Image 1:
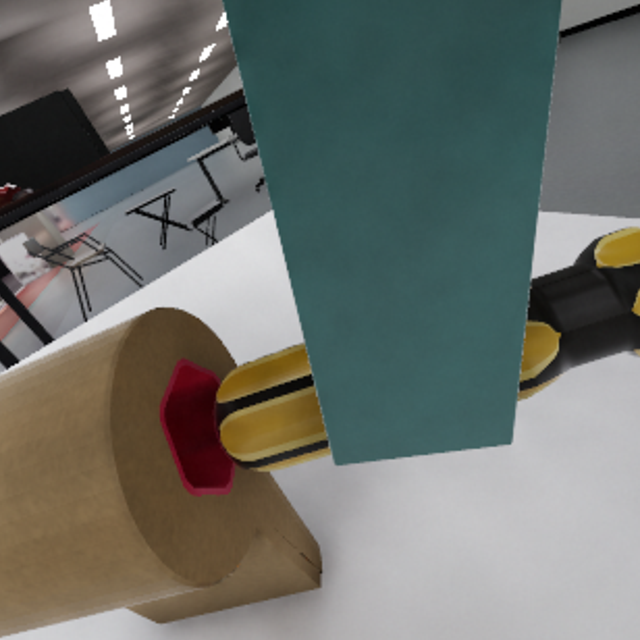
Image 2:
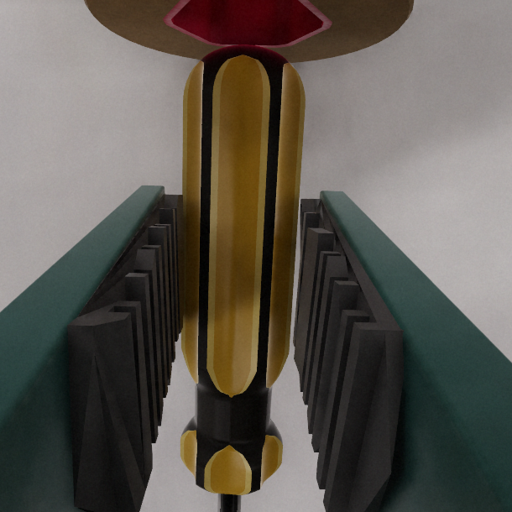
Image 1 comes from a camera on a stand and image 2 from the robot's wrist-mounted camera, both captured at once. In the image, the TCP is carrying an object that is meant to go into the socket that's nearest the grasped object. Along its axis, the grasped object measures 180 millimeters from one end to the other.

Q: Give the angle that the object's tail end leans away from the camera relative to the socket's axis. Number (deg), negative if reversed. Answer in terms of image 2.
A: +1
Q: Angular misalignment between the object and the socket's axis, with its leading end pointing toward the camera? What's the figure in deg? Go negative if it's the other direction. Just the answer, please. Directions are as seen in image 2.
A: +1
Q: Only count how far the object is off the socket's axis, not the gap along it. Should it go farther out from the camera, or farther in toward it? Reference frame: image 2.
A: Farther in toward the camera, 2.1 mm.
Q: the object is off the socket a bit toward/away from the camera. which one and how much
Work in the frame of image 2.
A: away, 2.1 mm
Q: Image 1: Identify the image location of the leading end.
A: [224, 427]
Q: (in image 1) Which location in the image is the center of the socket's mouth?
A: [204, 424]
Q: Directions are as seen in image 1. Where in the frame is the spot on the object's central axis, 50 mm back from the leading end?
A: [481, 344]
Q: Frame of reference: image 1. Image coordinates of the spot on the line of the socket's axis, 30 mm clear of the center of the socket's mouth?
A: [347, 375]
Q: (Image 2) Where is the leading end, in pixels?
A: [246, 48]
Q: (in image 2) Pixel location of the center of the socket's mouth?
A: [246, 23]
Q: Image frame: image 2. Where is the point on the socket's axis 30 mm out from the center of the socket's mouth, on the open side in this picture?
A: [239, 211]
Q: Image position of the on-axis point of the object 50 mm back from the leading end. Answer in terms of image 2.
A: [235, 332]
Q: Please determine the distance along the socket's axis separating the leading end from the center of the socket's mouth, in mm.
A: 3.2 mm
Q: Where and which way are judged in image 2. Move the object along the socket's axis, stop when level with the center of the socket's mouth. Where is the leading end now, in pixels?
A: [246, 27]
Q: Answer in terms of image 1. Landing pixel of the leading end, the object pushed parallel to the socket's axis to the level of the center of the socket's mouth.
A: [210, 431]
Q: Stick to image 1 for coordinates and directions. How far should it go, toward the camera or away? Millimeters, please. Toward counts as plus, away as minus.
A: +1.4 mm
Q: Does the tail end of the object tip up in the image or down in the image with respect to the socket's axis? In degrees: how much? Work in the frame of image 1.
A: down, 1°
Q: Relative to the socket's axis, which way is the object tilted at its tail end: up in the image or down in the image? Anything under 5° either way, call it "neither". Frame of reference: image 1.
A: neither
